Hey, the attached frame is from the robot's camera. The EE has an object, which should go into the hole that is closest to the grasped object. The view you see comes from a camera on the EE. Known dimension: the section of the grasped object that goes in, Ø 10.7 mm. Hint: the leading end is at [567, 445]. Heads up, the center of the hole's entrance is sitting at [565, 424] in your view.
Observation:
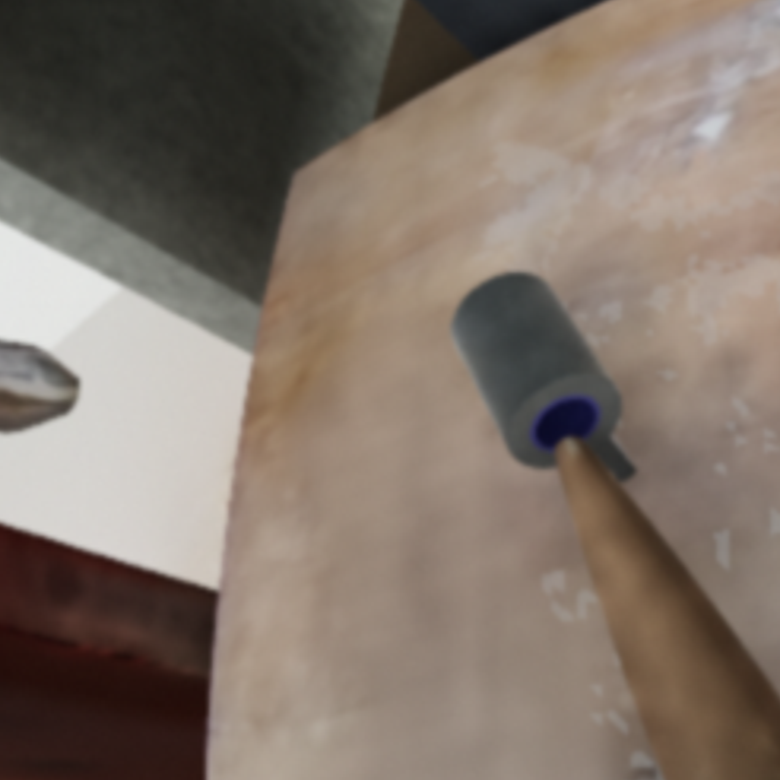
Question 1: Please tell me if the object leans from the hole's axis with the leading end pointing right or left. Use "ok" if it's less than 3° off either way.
ok
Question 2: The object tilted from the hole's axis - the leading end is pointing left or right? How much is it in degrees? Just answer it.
1° right
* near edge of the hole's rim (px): [555, 405]
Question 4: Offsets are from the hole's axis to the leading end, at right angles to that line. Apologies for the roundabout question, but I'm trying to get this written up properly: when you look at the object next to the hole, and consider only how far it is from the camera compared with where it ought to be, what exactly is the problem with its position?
It's too far from the camera
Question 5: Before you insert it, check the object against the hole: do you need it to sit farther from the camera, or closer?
Closer
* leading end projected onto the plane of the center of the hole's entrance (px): [561, 434]
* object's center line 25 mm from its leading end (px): [615, 535]
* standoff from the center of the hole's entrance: 0.30 cm
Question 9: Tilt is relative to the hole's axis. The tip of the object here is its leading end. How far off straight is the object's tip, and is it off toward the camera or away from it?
3°, away from the camera
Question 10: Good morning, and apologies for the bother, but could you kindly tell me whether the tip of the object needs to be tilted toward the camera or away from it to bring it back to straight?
Toward
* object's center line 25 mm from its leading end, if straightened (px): [620, 538]
